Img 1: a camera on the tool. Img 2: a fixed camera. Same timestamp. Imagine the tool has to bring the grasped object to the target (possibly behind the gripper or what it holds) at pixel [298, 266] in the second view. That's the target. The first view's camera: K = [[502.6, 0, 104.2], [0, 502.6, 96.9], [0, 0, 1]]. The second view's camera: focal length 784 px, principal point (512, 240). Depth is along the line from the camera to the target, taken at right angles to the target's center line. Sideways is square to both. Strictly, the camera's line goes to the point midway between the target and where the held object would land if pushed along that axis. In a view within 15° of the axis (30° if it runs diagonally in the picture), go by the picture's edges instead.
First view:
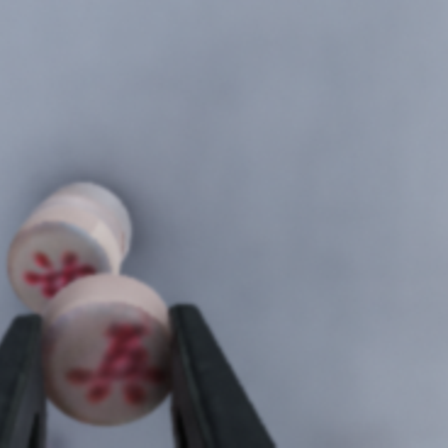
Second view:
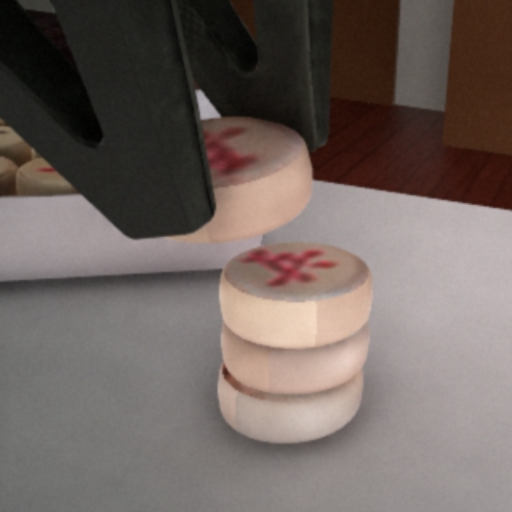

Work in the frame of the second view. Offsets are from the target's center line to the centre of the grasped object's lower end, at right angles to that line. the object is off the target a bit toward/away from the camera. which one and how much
toward, 9.1 mm
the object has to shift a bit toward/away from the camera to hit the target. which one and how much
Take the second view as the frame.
away, 9.1 mm
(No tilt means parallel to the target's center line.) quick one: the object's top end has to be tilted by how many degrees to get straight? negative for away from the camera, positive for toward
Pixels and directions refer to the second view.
-8°
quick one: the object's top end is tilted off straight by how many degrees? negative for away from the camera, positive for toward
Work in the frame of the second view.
+8°
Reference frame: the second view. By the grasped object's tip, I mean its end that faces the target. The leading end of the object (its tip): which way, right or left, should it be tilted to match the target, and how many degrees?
Left, 8°
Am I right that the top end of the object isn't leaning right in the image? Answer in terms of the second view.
Yes
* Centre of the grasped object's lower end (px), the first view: (106, 331)
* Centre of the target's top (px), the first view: (58, 273)
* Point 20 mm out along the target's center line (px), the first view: (28, 327)
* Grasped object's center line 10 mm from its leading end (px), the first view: (106, 367)
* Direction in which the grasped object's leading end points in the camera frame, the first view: [0.00, -0.18, 0.98]
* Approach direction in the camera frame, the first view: [0.19, -0.17, 0.97]
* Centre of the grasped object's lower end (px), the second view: (228, 204)
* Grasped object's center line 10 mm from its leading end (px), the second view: (217, 146)
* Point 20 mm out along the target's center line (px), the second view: (299, 159)
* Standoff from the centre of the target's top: 15.2 mm
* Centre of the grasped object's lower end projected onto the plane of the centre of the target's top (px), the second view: (230, 290)
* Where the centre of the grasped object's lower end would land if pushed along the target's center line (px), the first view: (119, 289)
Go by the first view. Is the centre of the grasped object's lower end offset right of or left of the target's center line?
Right
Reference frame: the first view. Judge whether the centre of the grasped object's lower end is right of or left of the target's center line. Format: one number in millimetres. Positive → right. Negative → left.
14.1
